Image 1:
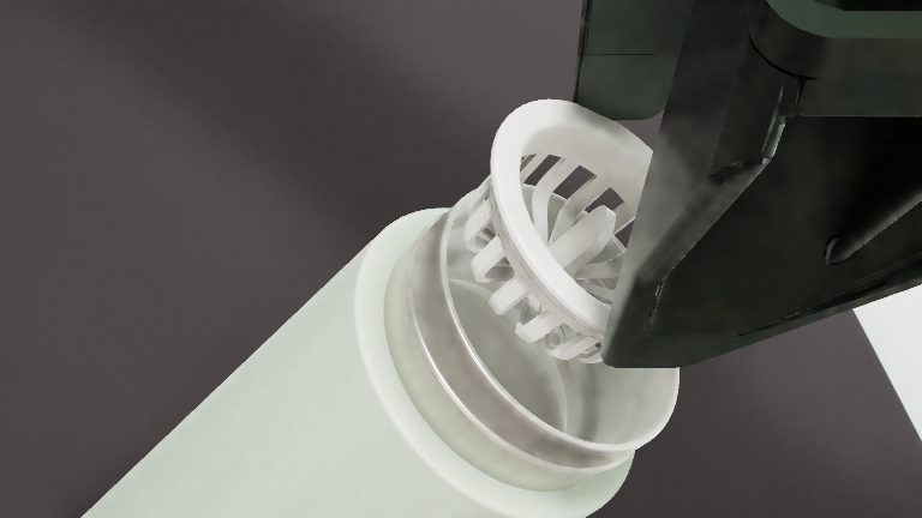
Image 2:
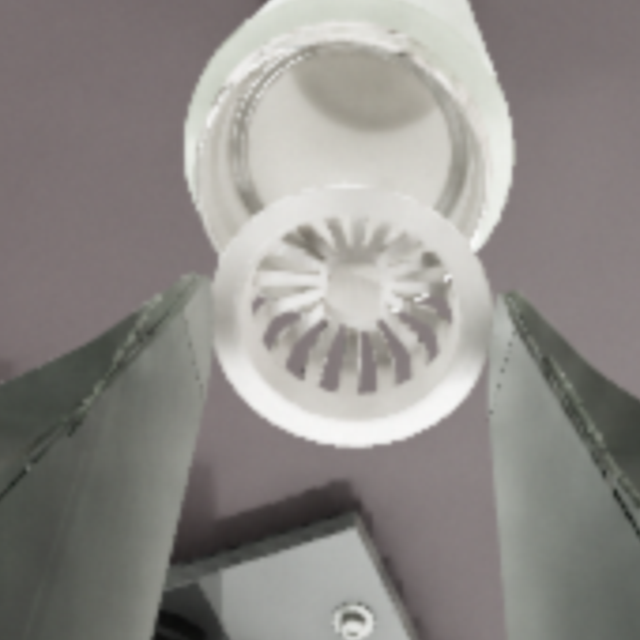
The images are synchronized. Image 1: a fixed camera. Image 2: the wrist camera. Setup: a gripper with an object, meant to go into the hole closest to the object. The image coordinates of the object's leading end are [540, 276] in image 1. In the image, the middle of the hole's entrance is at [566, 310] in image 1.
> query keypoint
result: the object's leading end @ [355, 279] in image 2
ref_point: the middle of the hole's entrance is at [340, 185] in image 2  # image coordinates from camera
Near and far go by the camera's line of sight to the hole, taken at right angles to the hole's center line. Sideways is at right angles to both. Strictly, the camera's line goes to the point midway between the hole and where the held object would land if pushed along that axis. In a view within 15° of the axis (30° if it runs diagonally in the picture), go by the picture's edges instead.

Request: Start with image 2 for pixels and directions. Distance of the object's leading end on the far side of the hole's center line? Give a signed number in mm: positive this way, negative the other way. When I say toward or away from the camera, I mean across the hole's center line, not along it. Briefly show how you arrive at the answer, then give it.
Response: Image 2: leading end at [355, 279], hole at [340, 185]
Image 1: leading end at [540, 276], hole at [566, 310]
Let g be the gap along the axis, d the offset away from image 2's camera, and s the offset to the right in image 2
s ≈ 5.5 mm
In image 2 it looks 14.4 mm out along the axis: 0.3 g + 0.95 d - 0.05 s = 14.4
In image 1 it looks 0.1 mm out along the axis: 0.79 g - 0.38 d - 0.48 s = 0.1
Solving: g = 9.5 mm, d = 12.5 mm
So: 12.5

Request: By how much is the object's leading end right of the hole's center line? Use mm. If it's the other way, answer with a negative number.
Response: 5.5

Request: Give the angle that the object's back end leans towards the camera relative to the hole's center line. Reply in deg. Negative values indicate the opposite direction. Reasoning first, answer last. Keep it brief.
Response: Leading end at [355, 279]
10 mm back along its center line: [352, 303]
If it were straight, that would be at [352, 303]
The difference has a component of 0.2 px away from the camera
At about 5.92 px/mm, that's 0.2 / 5.92 = 0.0 mm
Its back end leans asin(0.0 / 10) = 0° that way
So: 0
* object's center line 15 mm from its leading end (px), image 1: [603, 225]
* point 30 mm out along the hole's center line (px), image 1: [692, 214]
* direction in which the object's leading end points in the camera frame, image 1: [-0.58, 0.50, 0.64]
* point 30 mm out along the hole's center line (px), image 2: [325, 246]
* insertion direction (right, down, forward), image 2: [0.08, -0.34, 0.94]
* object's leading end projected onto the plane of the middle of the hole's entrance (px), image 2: [358, 259]
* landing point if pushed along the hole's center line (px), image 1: [504, 305]
